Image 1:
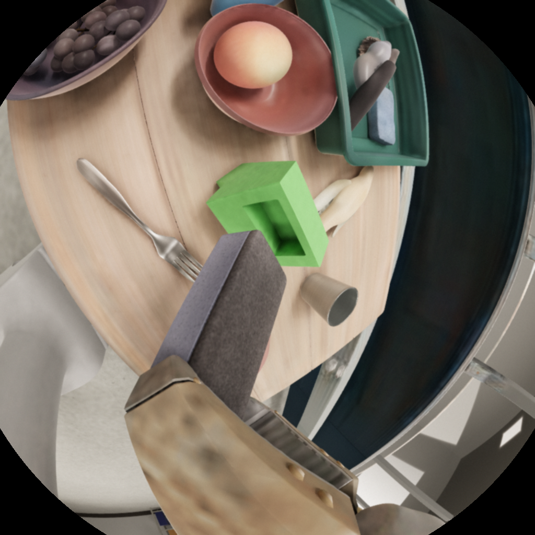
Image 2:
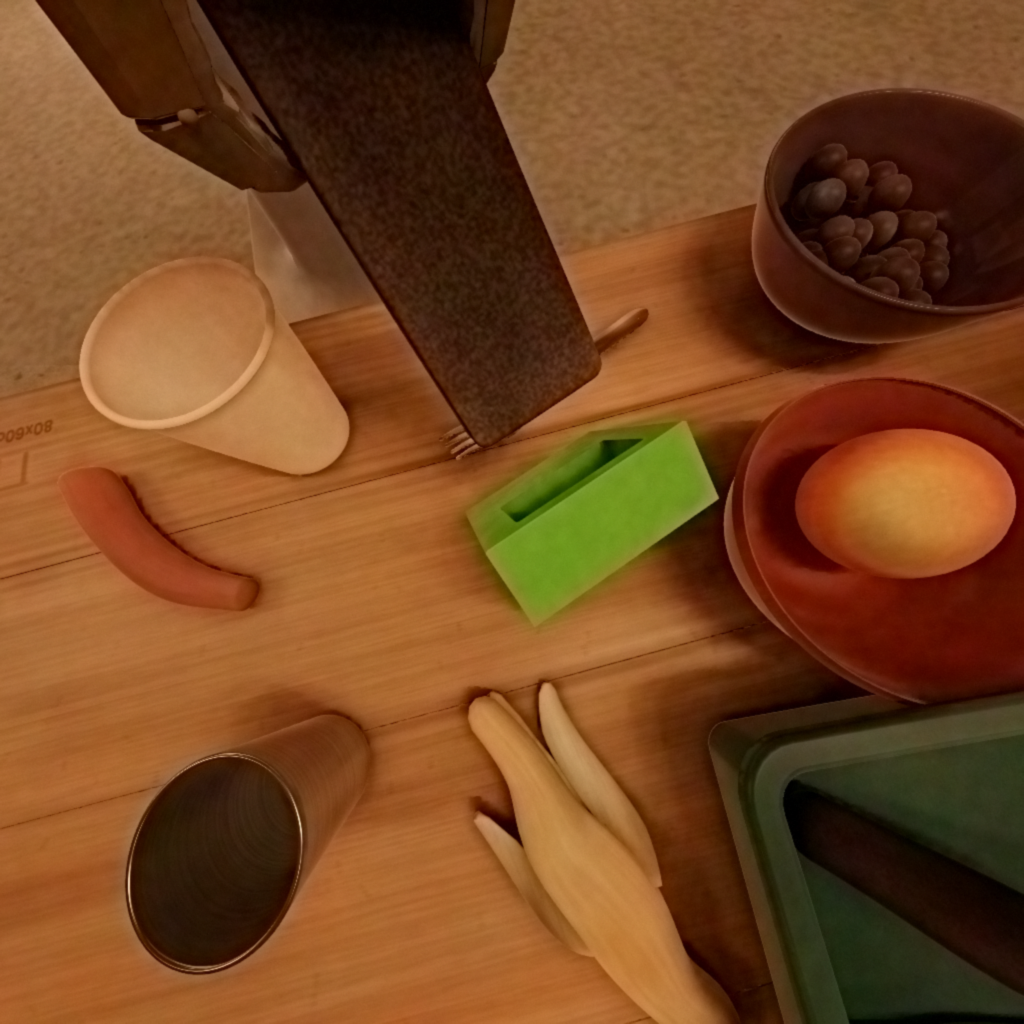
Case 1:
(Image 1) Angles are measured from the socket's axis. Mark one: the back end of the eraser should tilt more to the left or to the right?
left
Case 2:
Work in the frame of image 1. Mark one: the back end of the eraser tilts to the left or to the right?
right
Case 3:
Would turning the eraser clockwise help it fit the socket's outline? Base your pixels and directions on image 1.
No.
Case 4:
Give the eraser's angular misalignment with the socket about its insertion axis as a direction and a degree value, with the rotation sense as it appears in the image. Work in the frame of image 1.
clockwise 4 deg
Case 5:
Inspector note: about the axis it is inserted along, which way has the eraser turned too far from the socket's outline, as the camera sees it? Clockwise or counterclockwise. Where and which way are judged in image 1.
clockwise
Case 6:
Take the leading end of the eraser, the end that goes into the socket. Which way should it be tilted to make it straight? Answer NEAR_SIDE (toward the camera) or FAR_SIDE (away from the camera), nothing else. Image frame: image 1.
NEAR_SIDE
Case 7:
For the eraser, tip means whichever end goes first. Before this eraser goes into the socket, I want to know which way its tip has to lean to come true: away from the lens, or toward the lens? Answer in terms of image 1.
Toward the lens
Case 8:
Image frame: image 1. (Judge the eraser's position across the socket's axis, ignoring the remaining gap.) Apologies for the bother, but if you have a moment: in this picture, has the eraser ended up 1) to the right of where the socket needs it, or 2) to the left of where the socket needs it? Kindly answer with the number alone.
2
